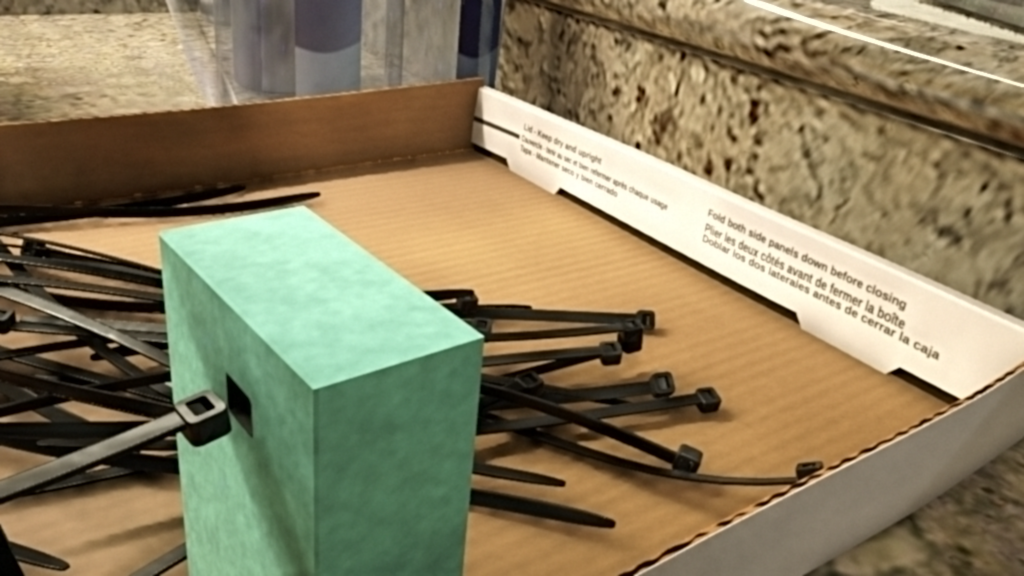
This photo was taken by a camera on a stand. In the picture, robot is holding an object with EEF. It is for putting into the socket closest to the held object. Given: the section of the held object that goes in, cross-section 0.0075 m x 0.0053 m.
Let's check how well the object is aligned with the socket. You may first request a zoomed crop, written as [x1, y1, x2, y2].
[10, 260, 320, 570]
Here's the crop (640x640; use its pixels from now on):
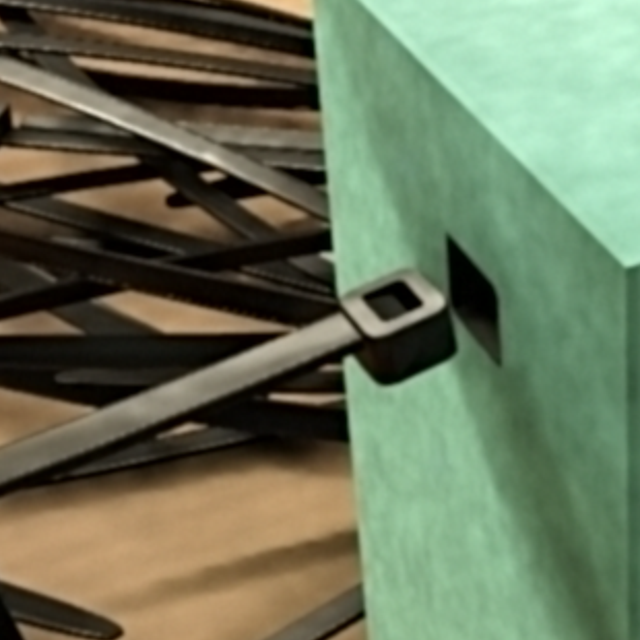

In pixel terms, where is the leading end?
[442, 307]

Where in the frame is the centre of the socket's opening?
[473, 299]

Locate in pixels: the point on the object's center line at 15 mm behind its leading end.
[251, 380]

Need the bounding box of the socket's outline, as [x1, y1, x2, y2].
[447, 234, 499, 365]

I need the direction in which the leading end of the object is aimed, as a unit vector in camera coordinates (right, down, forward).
[0.77, -0.29, 0.58]

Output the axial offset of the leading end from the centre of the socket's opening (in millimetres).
2.6

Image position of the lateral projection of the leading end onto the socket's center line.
[441, 308]

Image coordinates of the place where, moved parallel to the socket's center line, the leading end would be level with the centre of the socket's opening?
[473, 297]

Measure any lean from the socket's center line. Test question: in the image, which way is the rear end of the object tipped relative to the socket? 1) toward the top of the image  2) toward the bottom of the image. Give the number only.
2

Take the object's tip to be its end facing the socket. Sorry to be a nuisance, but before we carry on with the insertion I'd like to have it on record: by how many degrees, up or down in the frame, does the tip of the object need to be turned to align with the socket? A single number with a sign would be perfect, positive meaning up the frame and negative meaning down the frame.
-4°

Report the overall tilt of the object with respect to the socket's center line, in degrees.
4
